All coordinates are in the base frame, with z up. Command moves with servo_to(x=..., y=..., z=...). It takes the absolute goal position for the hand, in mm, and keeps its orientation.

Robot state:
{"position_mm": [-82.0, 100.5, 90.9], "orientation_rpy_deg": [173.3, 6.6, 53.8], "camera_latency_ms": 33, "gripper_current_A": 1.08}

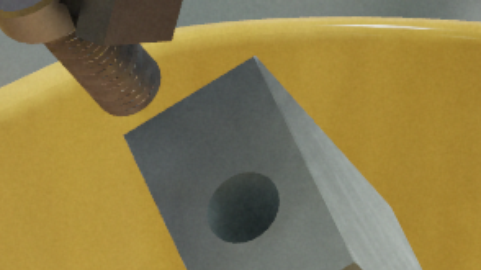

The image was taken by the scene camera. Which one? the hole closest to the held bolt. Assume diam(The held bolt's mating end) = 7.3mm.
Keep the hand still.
servo_to(x=-82.0, y=100.5, z=90.9)
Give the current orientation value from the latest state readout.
[173.3, 6.6, 53.8]
